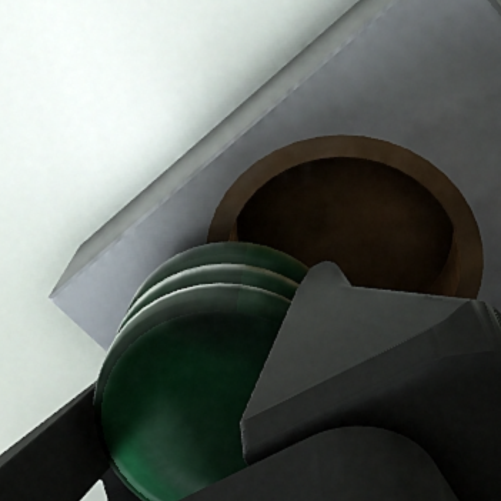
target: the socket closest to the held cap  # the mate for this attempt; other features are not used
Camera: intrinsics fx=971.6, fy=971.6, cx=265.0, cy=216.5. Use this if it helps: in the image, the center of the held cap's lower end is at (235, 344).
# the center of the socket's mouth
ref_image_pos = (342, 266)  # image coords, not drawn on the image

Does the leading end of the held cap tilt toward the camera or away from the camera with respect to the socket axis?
away
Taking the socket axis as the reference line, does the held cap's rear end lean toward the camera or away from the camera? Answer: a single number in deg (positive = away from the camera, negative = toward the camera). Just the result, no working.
-5
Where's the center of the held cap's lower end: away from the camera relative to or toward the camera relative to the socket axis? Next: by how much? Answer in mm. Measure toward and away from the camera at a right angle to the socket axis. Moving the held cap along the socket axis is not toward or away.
away, 12.3 mm
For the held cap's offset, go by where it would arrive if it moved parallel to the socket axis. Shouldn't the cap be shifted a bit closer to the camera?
Yes
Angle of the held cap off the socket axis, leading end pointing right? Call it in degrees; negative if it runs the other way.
-2
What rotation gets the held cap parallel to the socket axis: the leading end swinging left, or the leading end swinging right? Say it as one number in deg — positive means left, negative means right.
-2
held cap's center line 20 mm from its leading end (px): (224, 413)
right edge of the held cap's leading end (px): (347, 358)
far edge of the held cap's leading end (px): (224, 440)
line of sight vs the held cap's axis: 27°
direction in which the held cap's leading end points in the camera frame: [0.05, -0.34, 0.94]
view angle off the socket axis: 27°
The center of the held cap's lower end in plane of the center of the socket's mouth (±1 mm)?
no
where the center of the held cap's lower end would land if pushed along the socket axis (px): (241, 321)
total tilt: 5°
